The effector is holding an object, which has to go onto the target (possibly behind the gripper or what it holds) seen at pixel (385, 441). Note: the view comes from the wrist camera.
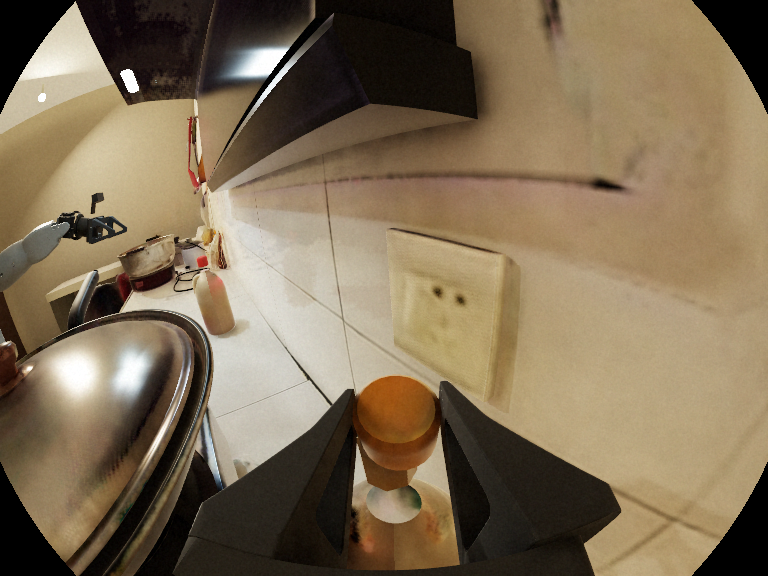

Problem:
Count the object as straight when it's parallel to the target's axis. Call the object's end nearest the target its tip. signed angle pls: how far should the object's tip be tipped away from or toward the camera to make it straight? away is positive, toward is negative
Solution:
-18°
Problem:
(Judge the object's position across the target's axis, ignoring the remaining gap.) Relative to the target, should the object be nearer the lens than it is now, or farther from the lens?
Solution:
Farther
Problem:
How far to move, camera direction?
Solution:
3 mm away from the camera.
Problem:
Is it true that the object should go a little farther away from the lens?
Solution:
Yes
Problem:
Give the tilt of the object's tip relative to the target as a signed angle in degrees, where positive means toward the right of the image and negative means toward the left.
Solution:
-2°
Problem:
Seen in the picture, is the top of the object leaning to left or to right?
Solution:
right
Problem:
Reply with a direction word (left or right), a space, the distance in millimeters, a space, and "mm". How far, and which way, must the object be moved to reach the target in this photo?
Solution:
left 6 mm
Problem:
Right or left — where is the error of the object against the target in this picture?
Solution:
Right
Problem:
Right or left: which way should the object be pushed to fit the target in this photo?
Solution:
It should be pushed to the left.
